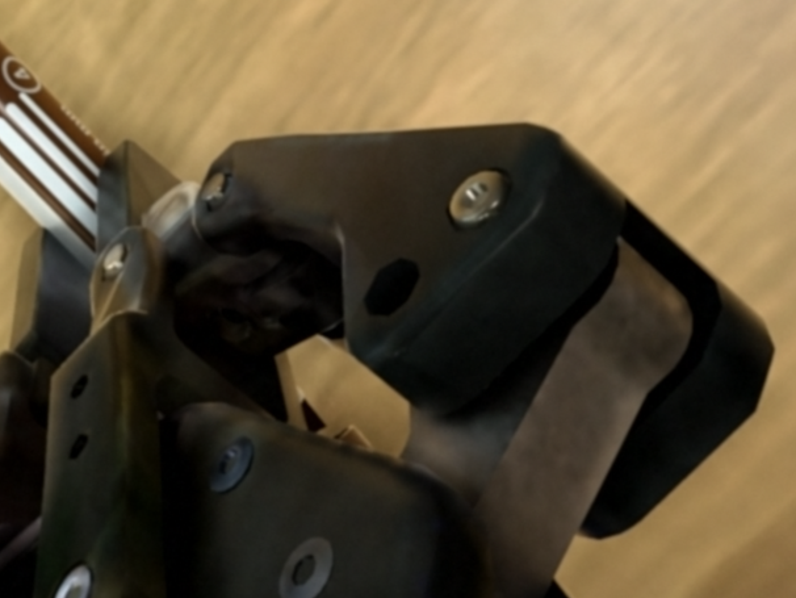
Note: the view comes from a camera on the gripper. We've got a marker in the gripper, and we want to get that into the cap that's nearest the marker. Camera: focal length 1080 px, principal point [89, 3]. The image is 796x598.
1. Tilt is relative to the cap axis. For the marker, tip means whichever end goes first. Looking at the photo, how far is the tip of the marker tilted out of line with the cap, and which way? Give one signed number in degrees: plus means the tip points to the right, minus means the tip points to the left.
9°
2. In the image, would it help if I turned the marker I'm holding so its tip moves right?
No
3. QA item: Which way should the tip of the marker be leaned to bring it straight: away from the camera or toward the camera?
The tip should be leaned 13° toward the camera.
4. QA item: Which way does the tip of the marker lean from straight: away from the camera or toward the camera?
The tip leans 13° away from the camera.
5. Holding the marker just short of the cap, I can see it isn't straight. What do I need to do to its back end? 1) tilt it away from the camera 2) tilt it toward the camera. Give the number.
1
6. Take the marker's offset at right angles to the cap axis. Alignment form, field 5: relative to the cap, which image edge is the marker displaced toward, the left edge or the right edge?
Right edge
